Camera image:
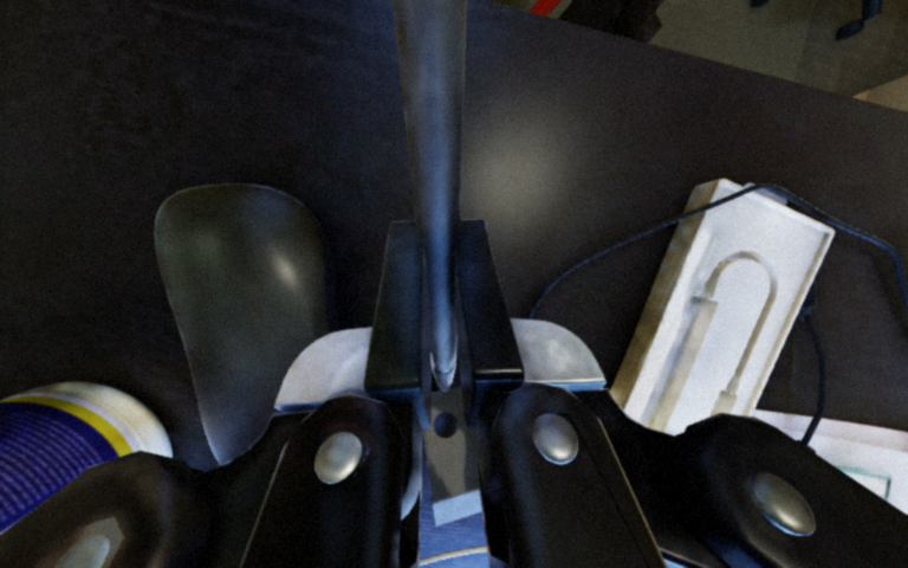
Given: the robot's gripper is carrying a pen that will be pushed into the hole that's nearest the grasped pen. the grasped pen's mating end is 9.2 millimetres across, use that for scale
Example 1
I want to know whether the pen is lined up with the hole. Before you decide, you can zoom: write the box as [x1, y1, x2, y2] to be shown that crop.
[380, 330, 520, 470]
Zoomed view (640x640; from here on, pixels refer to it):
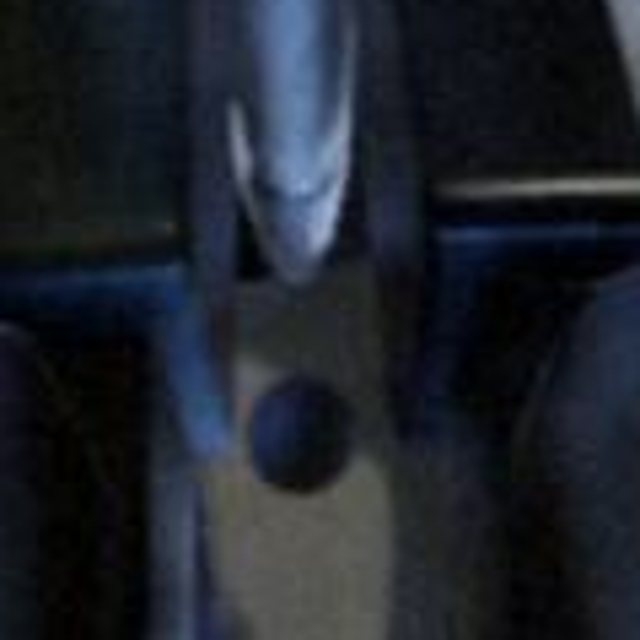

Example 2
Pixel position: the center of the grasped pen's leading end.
(295, 261)

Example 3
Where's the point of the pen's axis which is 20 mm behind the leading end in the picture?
(291, 145)

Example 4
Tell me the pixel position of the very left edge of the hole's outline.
(244, 435)

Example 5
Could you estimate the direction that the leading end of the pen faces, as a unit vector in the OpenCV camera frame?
[-0.01, 0.72, 0.69]

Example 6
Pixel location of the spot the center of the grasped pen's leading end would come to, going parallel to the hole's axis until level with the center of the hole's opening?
(297, 384)

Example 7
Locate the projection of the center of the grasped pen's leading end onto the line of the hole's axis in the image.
(298, 312)

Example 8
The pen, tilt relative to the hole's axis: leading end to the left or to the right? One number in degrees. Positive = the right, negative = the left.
1

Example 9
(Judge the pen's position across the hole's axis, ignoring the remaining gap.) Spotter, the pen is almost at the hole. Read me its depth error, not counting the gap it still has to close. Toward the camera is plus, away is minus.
-4.7 mm

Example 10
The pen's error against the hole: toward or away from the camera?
Away

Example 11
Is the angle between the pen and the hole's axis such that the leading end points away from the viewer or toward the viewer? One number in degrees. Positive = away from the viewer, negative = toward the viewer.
5

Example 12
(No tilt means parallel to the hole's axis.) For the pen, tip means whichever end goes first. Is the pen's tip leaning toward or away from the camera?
It's leaning away from the camera.

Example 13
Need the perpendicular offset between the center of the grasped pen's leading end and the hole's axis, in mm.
4.7

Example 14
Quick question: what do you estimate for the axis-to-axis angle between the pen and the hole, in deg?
5
